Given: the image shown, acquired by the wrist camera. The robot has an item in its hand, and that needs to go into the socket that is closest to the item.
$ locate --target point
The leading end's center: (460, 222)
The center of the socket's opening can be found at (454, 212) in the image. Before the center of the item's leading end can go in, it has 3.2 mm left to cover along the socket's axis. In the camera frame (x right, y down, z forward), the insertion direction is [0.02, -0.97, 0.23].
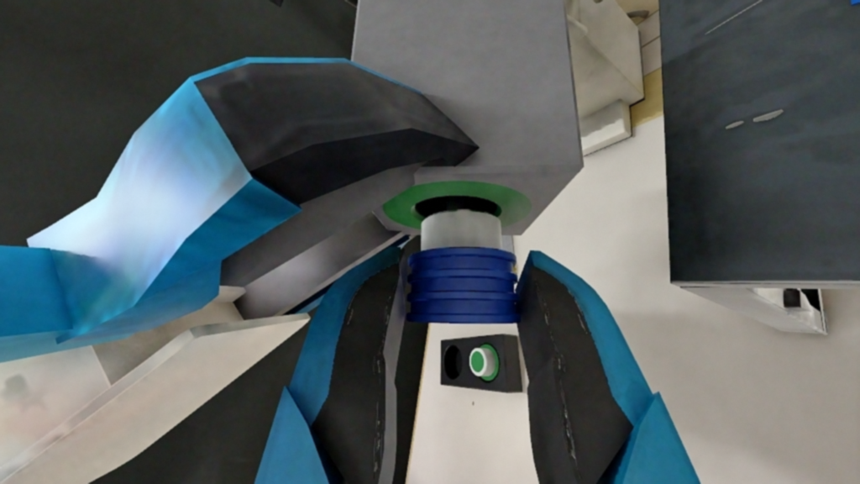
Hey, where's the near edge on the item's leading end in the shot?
(460, 208)
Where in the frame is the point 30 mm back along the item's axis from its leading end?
(461, 297)
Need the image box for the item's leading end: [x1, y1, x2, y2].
[421, 208, 500, 233]
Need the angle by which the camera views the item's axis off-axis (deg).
72 degrees
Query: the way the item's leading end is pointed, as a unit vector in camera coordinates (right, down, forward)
[0.01, -0.97, 0.25]
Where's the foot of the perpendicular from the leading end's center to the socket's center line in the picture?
(455, 220)
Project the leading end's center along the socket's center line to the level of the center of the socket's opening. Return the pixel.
(460, 215)
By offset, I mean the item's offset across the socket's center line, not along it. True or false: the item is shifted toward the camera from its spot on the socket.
False
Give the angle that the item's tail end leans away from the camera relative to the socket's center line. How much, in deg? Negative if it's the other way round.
-1
